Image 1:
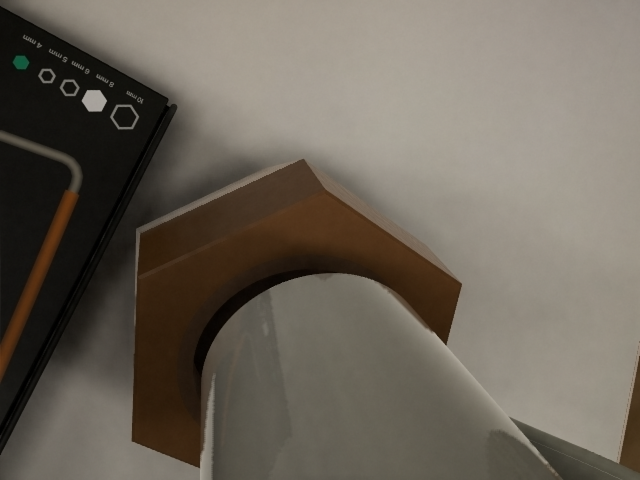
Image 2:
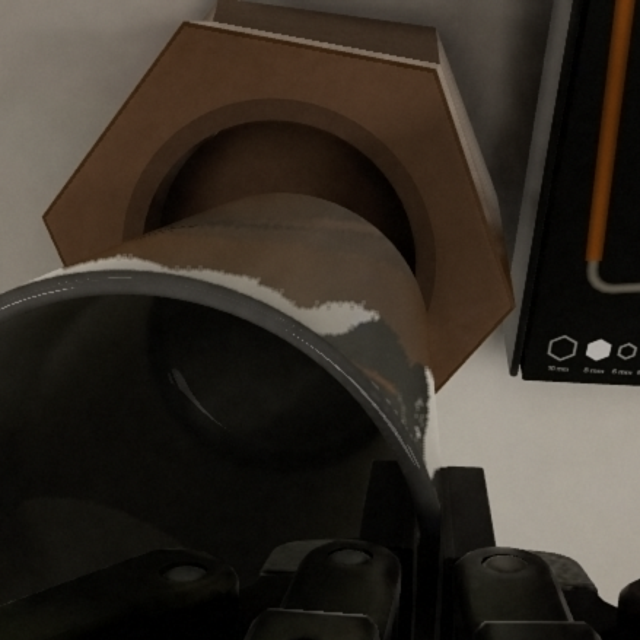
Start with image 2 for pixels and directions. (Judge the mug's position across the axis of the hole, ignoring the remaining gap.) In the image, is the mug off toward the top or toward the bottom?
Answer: Bottom

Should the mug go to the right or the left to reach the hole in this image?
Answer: The left

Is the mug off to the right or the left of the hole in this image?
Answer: The right

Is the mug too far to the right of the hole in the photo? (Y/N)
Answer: Y
